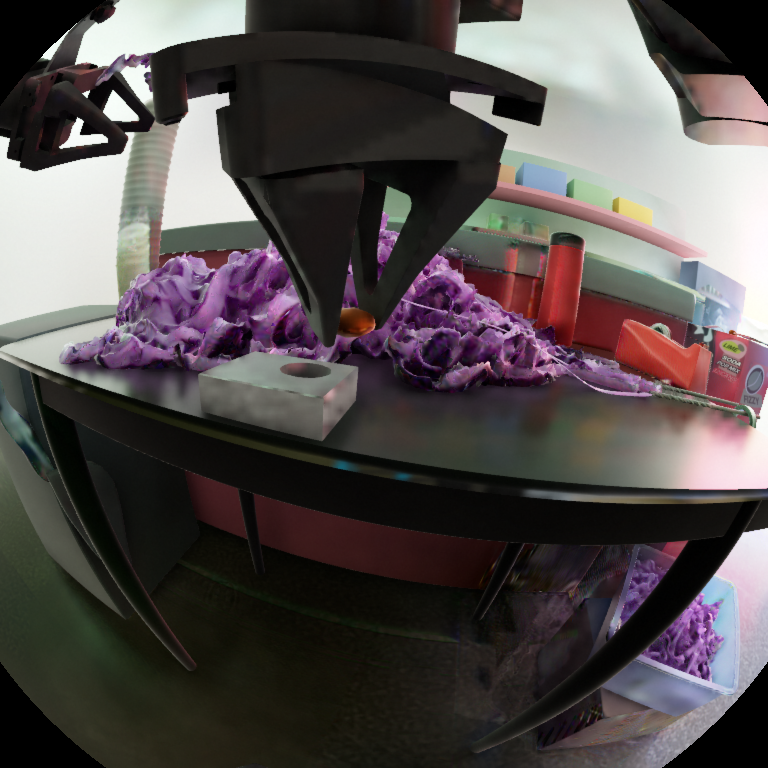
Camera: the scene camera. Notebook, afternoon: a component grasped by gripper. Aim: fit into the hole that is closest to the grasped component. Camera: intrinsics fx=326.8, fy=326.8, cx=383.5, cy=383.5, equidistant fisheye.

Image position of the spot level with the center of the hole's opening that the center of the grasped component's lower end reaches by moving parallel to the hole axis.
(344, 376)
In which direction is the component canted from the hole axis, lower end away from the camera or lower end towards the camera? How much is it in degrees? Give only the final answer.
2° away
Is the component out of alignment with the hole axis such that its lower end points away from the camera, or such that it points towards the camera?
away
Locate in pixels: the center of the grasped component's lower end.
(347, 337)
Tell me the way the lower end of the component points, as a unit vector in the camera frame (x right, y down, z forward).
[-0.09, 0.93, 0.35]
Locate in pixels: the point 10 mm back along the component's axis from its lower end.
(348, 313)
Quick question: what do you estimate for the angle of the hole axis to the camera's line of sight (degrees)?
73
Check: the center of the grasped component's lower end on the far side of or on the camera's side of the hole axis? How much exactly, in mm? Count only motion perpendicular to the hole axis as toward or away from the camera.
7 mm to the camera's side
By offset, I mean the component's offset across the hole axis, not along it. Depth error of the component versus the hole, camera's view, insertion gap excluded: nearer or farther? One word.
nearer
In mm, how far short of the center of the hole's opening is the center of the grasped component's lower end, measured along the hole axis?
17 mm
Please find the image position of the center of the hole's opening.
(305, 369)
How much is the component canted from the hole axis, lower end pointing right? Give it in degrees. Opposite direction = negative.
1
